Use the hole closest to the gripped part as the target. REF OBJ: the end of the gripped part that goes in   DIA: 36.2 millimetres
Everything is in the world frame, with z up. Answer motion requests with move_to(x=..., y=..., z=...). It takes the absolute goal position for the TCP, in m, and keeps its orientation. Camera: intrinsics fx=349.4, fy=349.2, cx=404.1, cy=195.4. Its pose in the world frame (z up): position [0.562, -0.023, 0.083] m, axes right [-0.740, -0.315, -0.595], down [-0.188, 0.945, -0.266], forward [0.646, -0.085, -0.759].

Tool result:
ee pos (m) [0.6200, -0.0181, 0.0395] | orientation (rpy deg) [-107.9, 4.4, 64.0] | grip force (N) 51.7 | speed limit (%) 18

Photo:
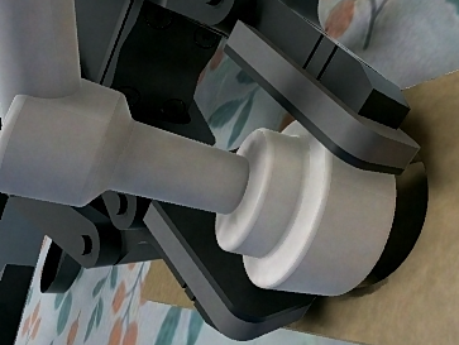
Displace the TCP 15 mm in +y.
move_to(x=0.6200, y=-0.0031, z=0.0395)
